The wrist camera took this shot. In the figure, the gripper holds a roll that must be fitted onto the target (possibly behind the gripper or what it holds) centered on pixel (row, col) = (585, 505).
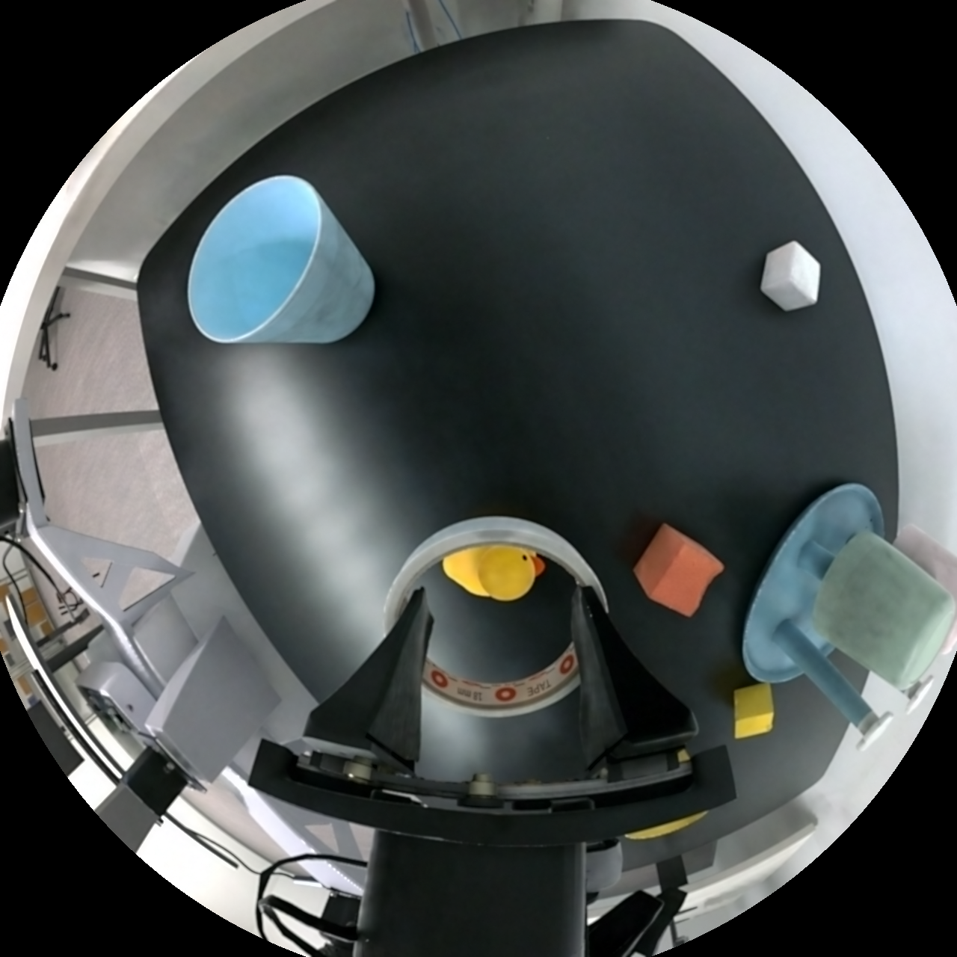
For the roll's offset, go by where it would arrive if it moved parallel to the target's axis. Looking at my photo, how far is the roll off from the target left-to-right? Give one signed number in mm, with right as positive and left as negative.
-3 mm
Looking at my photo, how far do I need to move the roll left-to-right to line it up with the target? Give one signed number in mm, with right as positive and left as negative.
+3 mm
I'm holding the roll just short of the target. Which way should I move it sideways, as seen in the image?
Right.
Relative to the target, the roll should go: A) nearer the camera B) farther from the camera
A
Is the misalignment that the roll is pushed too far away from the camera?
Yes
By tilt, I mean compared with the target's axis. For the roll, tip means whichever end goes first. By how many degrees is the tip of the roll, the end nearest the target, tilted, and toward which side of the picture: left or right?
4.3° to the left
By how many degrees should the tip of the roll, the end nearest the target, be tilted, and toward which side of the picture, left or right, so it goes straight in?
4.3° to the right
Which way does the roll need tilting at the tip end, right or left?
Right
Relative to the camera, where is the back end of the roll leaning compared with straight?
Toward the camera
